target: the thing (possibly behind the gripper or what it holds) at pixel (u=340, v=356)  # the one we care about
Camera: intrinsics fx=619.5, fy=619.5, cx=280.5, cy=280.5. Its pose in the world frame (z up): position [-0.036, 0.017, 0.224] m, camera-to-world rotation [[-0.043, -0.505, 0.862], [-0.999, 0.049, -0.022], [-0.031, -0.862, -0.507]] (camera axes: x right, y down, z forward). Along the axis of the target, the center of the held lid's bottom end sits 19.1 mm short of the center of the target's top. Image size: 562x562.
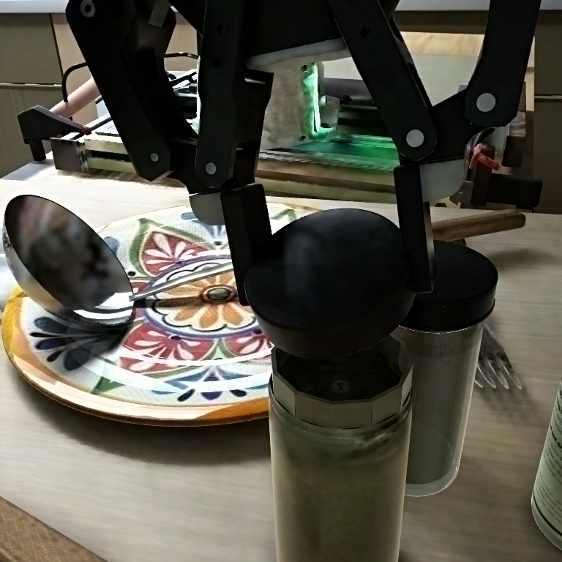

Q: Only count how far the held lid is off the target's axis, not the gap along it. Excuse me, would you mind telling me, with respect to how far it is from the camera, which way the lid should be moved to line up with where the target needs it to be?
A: Nearer the camera
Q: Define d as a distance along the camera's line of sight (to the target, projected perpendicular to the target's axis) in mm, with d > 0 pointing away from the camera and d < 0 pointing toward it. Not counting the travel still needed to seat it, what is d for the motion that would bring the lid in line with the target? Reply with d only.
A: -8
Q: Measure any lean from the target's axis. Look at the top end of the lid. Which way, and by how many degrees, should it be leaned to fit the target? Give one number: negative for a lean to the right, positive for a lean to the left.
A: -14°
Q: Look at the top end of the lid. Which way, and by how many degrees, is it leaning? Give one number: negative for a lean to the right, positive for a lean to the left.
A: +14°
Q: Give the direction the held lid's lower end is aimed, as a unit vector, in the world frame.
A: [0.23, -0.28, -0.93]
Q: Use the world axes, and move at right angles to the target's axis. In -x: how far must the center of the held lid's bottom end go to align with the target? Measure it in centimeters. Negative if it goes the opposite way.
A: 0.8
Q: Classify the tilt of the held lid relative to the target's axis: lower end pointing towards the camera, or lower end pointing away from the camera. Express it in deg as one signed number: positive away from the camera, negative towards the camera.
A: 16
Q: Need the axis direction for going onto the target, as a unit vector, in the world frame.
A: [0.00, 0.00, -1.00]
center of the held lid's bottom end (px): (334, 292)
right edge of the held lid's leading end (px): (416, 280)
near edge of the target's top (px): (340, 404)
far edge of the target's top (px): (340, 317)
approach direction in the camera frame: [0.03, 0.86, 0.51]
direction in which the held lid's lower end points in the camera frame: [0.30, 0.67, 0.68]
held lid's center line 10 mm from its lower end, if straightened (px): (334, 264)
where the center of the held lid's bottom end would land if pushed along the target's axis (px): (333, 342)
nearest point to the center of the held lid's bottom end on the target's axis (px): (341, 306)
